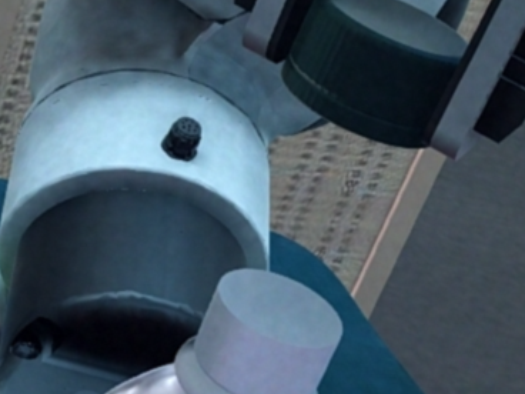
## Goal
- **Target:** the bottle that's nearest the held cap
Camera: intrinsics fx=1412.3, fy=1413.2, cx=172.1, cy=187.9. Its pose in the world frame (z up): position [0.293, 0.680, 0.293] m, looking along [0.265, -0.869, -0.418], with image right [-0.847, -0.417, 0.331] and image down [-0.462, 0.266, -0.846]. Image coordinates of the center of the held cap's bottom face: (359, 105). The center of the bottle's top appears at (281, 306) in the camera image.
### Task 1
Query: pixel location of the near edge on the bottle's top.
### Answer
(268, 336)
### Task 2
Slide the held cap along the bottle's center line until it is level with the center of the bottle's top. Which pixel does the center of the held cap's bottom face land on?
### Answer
(265, 316)
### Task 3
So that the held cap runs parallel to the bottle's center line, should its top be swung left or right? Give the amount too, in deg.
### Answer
Left, 1 degree
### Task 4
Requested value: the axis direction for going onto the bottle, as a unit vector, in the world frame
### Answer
[0.00, 0.00, -1.00]
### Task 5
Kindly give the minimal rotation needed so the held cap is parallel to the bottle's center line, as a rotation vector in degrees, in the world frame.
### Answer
[0, 1, 0]
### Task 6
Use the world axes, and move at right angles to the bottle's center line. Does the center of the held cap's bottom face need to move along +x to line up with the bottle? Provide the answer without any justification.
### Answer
No
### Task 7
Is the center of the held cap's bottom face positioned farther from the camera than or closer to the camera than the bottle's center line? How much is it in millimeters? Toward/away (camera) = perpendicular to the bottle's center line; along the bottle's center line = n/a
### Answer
Closer, 6.4 mm
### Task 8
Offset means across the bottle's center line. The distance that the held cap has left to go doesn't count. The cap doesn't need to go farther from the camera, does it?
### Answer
Yes, it does.
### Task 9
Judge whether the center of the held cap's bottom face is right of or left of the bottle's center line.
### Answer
Left
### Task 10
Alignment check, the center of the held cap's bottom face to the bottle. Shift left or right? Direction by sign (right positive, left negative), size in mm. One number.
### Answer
2.0
